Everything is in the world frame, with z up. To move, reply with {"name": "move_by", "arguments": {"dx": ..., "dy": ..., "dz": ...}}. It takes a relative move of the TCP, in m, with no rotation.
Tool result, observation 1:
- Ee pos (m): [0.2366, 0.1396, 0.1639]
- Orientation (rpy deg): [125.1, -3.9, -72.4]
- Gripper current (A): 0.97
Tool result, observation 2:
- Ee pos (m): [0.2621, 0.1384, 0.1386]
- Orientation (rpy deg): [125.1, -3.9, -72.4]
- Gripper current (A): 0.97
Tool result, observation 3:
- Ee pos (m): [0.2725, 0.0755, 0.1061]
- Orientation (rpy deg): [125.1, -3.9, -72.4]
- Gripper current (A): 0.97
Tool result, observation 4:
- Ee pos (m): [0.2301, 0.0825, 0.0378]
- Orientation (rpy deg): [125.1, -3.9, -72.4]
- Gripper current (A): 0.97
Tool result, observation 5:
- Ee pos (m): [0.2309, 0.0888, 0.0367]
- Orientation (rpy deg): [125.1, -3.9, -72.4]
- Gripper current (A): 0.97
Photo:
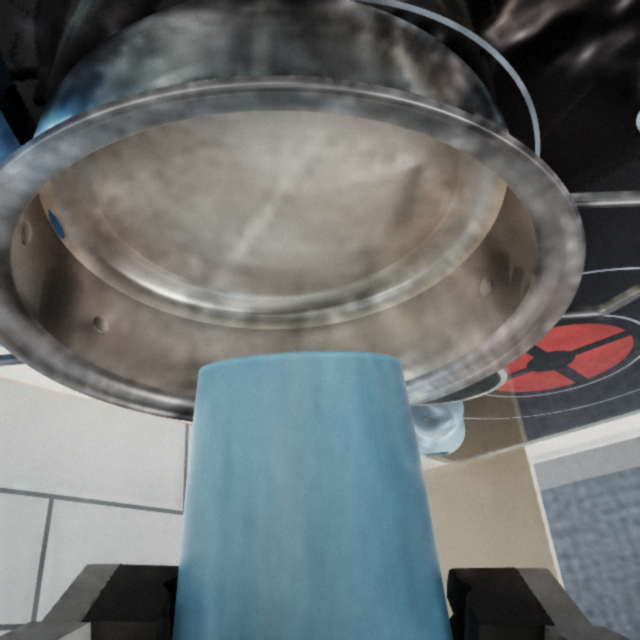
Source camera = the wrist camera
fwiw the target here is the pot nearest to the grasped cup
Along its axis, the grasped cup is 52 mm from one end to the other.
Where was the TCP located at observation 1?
[0.2366, 0.1396, 0.1639]
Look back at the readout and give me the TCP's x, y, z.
[0.2309, 0.0888, 0.0367]
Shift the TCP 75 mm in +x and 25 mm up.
{"name": "move_by", "arguments": {"dx": 0.0750, "dy": 0.0000, "dz": 0.0250}}
